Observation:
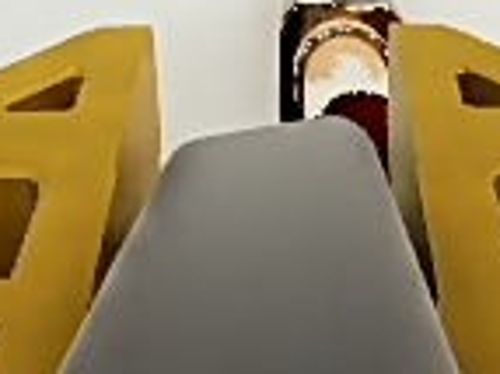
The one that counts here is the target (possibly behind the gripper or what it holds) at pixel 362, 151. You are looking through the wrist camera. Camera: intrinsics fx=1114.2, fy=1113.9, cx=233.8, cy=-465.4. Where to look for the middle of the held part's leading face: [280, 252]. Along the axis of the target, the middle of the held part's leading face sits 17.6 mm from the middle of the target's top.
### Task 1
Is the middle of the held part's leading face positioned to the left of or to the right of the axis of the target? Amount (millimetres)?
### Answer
6 mm left
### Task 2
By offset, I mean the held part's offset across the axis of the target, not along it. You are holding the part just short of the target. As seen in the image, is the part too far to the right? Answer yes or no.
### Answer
No
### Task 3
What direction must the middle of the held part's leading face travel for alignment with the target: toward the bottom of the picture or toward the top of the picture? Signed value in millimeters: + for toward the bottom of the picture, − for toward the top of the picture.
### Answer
-2
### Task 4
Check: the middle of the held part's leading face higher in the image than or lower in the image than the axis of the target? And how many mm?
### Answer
2 mm lower
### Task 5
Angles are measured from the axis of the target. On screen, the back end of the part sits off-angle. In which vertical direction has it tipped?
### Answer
Up
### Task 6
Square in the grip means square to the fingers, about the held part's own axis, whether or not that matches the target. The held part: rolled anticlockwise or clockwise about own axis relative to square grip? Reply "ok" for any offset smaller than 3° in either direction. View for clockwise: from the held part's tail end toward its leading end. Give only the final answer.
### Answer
Anticlockwise
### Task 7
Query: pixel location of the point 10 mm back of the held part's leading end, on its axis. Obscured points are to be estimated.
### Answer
[278, 301]
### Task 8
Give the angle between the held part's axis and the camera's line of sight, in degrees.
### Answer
14
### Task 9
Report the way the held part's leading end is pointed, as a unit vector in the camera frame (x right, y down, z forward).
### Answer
[0.05, 0.33, 0.94]
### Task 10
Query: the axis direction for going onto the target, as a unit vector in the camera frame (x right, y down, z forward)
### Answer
[0.06, 0.30, 0.95]
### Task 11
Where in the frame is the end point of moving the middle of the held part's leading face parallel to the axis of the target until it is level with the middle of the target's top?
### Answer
[283, 183]
